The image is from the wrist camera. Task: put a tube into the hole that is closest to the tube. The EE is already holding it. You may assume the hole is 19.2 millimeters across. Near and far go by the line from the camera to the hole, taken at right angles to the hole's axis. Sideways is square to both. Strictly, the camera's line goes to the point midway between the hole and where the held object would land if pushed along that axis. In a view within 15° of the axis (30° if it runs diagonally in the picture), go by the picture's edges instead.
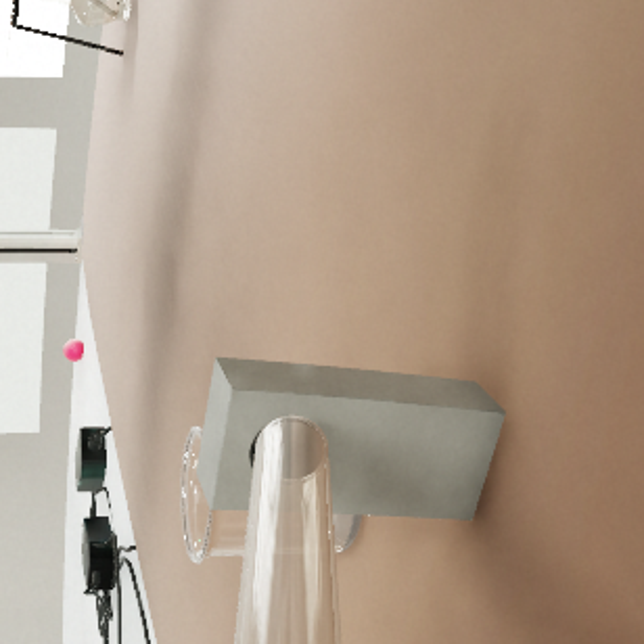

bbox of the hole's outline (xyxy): [249, 417, 323, 485]

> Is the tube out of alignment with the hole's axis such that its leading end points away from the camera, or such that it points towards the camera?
away
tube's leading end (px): x=291, y=449
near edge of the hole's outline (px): x=270, y=422

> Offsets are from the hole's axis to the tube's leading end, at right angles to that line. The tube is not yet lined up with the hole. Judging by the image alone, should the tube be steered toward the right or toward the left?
Toward the left

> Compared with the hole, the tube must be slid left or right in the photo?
Left
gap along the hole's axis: 2.7 mm
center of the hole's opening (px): x=286, y=451
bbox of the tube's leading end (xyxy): [255, 415, 328, 482]

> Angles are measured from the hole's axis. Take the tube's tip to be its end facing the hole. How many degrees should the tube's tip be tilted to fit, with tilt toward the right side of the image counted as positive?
-10°
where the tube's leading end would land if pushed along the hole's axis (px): x=289, y=444
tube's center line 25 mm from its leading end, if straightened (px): x=319, y=498

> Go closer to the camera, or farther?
Farther.

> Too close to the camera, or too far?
Too close.
